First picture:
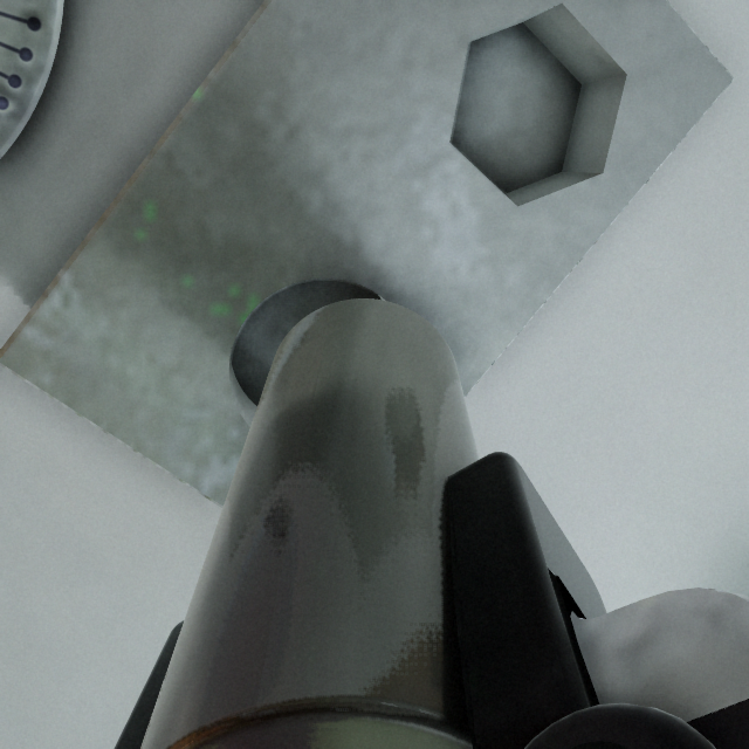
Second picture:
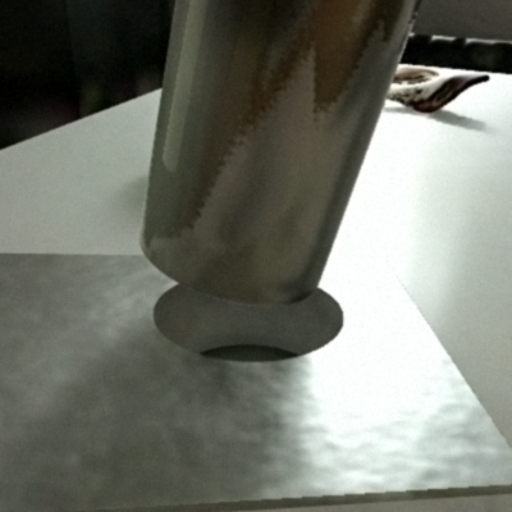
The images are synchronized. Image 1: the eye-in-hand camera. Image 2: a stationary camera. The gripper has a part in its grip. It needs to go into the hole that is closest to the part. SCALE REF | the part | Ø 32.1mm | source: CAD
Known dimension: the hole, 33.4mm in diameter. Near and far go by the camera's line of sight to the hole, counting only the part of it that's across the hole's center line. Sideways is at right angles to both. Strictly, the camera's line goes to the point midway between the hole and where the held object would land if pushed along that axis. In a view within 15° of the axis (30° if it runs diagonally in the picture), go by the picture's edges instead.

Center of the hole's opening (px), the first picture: (324,371)
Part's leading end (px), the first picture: (364,386)
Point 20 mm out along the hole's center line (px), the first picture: (339,406)
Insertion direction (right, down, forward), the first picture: [-0.18, -0.27, 0.95]
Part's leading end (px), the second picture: (232,258)
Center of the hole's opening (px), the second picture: (250,309)
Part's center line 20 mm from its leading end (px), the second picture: (261,147)
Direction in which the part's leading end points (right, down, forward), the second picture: [-0.31, 0.80, 0.51]
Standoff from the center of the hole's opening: 7.5 mm
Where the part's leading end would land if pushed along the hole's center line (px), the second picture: (231,296)
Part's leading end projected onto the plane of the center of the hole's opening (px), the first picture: (357,374)
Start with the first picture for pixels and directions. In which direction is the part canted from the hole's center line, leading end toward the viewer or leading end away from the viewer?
Toward
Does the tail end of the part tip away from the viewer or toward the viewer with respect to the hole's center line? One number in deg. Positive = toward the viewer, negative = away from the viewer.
-3
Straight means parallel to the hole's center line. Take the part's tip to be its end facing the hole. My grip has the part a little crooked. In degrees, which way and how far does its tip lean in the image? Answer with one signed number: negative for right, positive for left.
-13°
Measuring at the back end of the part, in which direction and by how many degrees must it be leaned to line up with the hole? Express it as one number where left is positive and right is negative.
-13°
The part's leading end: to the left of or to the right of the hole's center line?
Right
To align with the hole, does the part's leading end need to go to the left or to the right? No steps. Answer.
Left
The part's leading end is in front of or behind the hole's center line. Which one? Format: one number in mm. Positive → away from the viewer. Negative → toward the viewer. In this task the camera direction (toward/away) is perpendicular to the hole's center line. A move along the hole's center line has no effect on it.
+3.4
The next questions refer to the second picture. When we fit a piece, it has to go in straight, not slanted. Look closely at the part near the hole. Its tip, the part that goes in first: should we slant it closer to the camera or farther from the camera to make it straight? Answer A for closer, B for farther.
A
